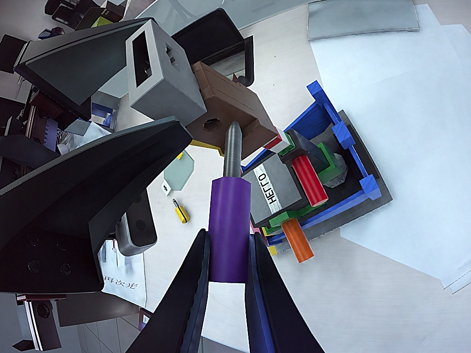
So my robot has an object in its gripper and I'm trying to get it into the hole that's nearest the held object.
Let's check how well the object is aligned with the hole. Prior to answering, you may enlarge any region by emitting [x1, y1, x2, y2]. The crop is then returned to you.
[180, 100, 280, 200]
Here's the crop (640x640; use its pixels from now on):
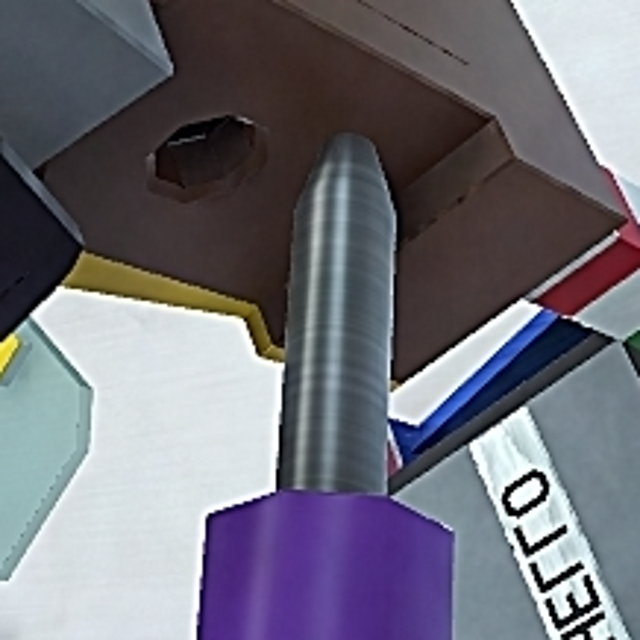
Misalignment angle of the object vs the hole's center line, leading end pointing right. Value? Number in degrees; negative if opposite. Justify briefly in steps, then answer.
Leading end at (348, 146)
30 mm back along its center line: (327, 538)
If it were straight, that would be at (507, 513)
The difference has a component of 176.5 px left
At about 16.06 px/mm, that's 176.5 / 16.06 = 11.0 mm
Its tail end leans asin(11.0 / 30) = 22° that way, so its leading end points right
=> 22
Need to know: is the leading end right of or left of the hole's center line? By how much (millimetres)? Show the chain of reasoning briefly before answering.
Leading end at (348, 146), hole at (207, 159)
Gap along the axis ≈ 2.2 mm
Pushed straight in, it lands at (338, 122)
Its miss has a component of 135.5 px right
Scale that way ≈ 14.03 px/mm
Offset = 135.5 / 14.03 = 9.7 mm
=> 9.7 mm right
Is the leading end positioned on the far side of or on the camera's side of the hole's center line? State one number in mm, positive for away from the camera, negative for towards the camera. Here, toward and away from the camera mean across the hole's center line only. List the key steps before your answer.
Leading end at (348, 146), hole at (207, 159)
Gap along the axis ≈ 2.2 mm
Pushed straight in, it lands at (338, 122)
Its miss has a component of 16.2 px away from the camera
Scale that way ≈ 8.18 px/mm
Offset = 16.2 / 8.18 = 2.0 mm
=> 2.0
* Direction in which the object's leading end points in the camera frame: [0.04, -0.91, 0.41]
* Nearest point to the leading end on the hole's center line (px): (216, 183)
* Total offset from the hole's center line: 9.9 mm
